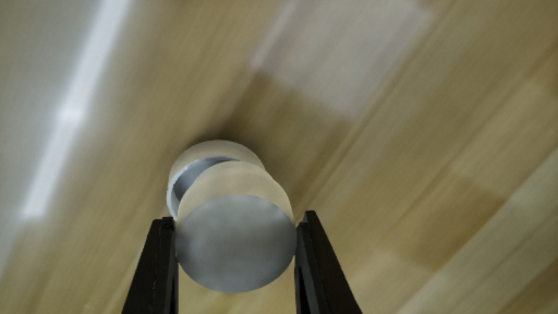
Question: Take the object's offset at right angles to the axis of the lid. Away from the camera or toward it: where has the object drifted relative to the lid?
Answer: Toward it
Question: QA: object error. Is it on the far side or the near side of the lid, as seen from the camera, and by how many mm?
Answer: Near side, 2.8 mm
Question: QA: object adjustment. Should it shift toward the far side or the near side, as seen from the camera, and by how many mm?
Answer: Far side, 2.8 mm
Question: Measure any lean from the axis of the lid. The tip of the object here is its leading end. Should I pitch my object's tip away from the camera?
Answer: No.
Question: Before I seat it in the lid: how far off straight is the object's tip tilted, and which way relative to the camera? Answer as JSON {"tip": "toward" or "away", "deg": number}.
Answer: {"tip": "away", "deg": 6}
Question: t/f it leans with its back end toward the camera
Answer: true
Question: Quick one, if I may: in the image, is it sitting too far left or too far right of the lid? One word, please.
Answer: right
